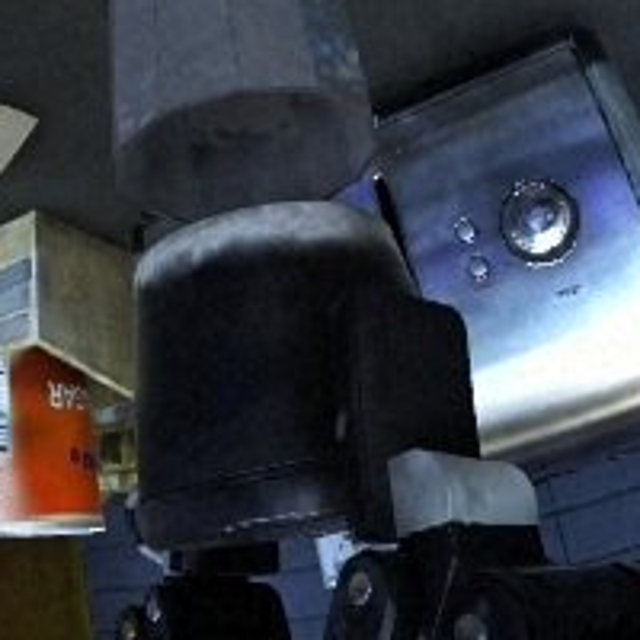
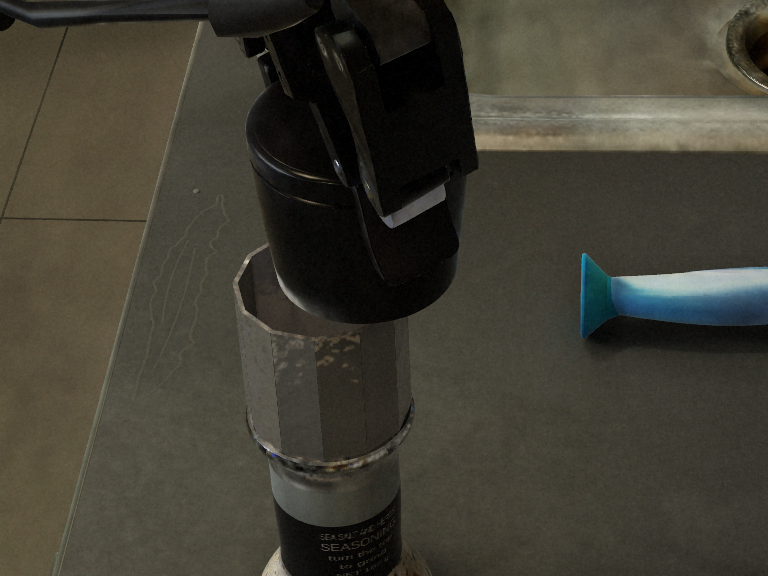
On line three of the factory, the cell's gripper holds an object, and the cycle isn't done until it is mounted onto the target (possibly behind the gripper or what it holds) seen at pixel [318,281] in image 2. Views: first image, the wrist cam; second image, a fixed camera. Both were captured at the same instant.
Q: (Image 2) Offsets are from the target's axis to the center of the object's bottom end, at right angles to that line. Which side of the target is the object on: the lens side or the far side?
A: the lens side
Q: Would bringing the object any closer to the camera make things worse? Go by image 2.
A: Yes
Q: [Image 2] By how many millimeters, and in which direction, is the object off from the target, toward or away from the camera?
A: 9.6 mm toward the camera
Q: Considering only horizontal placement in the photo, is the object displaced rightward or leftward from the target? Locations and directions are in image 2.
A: It's displaced rightward.
